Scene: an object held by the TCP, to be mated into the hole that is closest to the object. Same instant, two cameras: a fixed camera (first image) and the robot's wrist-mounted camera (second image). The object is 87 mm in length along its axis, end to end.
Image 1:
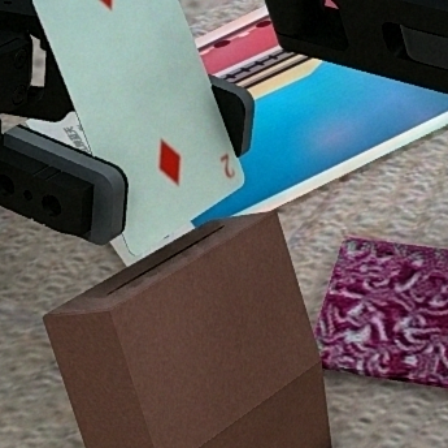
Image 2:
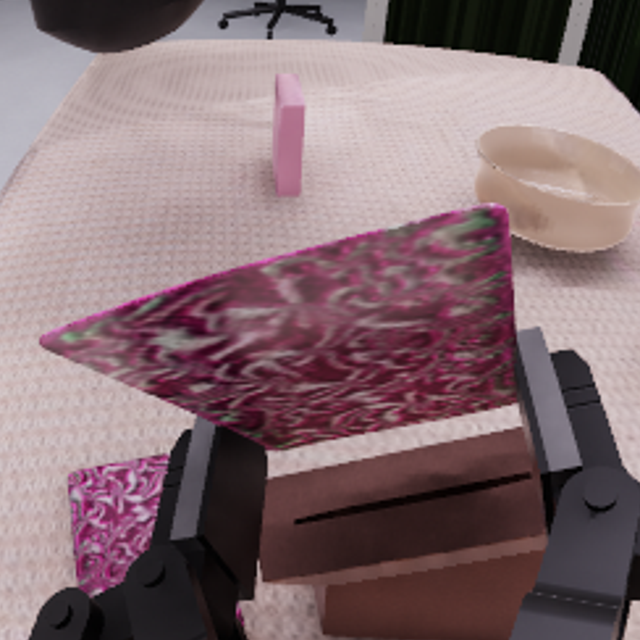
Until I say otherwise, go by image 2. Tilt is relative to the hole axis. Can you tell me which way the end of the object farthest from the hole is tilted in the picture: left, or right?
Right
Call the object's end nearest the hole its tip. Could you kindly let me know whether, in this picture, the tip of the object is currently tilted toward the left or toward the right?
The tip is tilted toward the left.
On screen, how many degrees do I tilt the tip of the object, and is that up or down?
2°, down
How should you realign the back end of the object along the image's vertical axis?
Tilt it up
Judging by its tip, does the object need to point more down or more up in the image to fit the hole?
down
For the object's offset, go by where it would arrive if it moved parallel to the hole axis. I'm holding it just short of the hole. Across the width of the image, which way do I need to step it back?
To the right.
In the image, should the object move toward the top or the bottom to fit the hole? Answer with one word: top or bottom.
bottom
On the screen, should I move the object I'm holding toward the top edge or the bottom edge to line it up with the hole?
bottom
